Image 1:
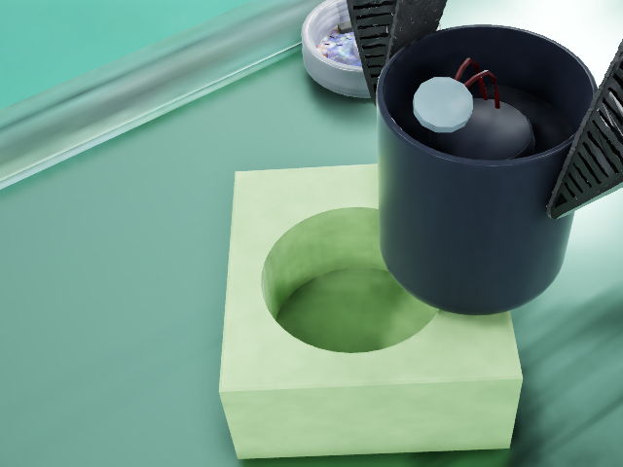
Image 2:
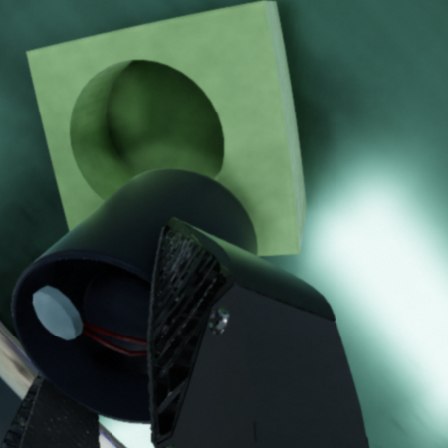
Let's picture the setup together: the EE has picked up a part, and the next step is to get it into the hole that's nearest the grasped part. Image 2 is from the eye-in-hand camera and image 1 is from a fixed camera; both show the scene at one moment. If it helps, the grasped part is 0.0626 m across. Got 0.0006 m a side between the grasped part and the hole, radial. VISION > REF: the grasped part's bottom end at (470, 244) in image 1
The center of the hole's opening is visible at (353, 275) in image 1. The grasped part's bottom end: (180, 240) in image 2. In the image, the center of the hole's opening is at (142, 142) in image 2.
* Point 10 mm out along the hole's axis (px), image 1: (352, 256)
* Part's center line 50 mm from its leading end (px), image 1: (481, 137)
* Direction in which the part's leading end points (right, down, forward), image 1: [0.07, 0.66, 0.75]
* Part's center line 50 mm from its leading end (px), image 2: (130, 312)
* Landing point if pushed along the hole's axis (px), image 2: (182, 237)
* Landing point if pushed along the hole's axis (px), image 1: (469, 249)
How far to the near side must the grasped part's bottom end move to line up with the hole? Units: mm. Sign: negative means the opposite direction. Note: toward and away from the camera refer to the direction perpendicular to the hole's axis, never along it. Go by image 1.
12.4
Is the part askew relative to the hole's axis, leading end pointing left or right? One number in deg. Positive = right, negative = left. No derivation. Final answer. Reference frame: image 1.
0
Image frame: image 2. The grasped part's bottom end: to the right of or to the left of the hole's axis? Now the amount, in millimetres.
Right, 17.5 mm
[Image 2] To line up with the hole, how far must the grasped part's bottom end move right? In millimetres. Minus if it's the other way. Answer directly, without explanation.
-17.5
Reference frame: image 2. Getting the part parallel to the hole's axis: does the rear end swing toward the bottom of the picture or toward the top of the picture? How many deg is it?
0 degrees
